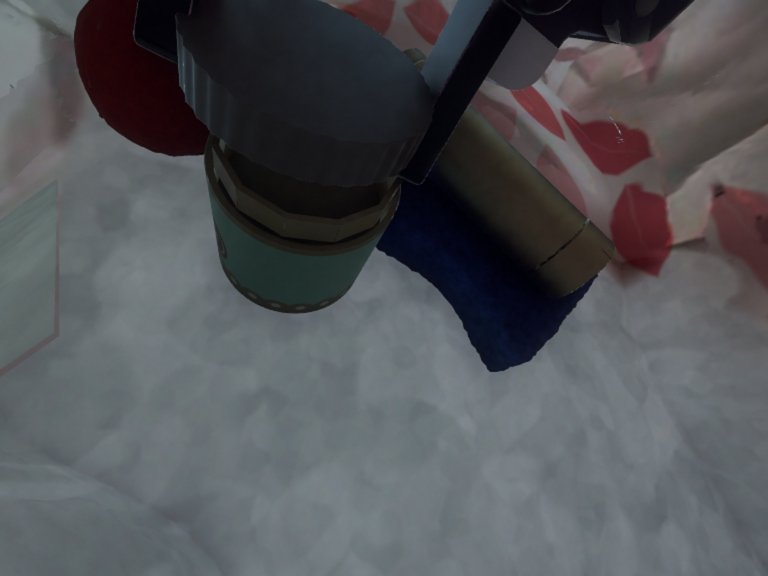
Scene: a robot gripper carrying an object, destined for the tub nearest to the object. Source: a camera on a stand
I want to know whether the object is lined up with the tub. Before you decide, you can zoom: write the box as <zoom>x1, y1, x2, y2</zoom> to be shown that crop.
<zoom>120, 0, 470, 350</zoom>
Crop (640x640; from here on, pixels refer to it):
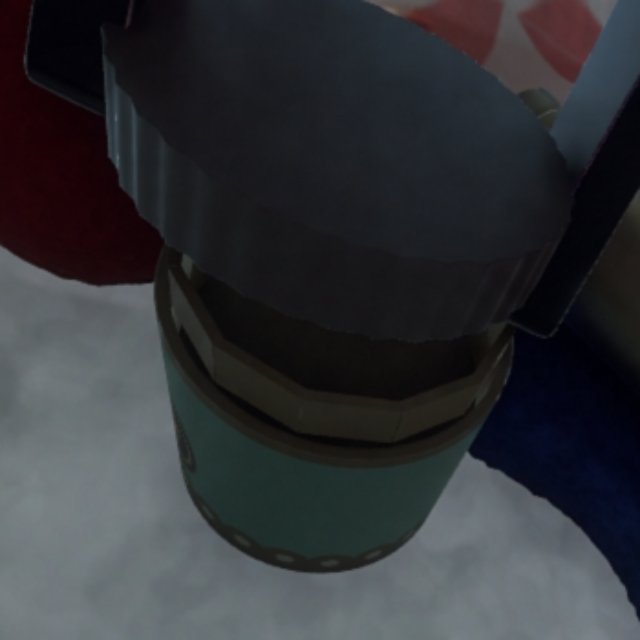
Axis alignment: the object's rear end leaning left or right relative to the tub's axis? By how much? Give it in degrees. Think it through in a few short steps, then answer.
Leading end at (347, 187)
10 mm back along its center line: (368, 100)
If it were straight, that would be at (361, 107)
The difference has a component of 6.3 px right
At about 10.17 px/mm, that's 6.3 / 10.17 = 0.6 mm
Its rear end leans asin(0.6 / 10) = 3° that way, so its leading end points left
Final answer: right, 3 degrees
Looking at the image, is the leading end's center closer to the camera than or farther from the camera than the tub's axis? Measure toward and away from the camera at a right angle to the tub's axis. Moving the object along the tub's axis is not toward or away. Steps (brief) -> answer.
Leading end at (347, 187), tub at (357, 263)
Gap along the axis ≈ 6.8 mm
Pushed straight on, it lands at (340, 232)
Its miss has a component of 25.3 px farther from the camera
Scale that way ≈ 6.05 px/mm
Offset = 25.3 / 6.05 = 4.2 mm
Final answer: farther
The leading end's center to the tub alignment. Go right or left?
right
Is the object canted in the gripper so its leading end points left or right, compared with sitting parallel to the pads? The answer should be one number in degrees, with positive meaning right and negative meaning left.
9
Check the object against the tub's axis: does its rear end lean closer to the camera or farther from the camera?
farther
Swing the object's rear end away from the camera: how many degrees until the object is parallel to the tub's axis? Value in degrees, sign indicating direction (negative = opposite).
-10
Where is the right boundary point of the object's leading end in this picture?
(538, 257)
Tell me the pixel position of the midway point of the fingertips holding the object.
(322, 230)
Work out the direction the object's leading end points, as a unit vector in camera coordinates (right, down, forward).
[-0.37, 0.52, 0.77]
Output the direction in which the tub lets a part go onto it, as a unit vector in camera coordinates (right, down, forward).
[-0.31, 0.39, 0.87]
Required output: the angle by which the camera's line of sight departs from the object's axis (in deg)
59 degrees
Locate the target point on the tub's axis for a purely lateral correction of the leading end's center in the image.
(366, 220)
